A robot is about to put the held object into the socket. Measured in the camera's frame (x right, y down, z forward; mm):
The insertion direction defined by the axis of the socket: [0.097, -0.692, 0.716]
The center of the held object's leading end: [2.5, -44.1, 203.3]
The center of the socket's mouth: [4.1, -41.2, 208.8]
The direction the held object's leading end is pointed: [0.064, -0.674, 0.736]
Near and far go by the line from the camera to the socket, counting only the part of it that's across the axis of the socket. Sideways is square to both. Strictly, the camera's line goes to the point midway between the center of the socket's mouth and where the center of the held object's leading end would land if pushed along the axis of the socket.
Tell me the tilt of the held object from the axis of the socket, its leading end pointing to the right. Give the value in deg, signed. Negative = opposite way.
-2
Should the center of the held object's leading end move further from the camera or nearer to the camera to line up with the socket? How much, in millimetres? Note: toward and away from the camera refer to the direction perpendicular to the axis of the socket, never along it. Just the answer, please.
further, 5.7 mm
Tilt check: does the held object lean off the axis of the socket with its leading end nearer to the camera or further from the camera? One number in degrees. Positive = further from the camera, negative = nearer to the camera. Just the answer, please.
2
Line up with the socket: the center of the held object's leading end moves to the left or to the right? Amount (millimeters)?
right, 2.1 mm
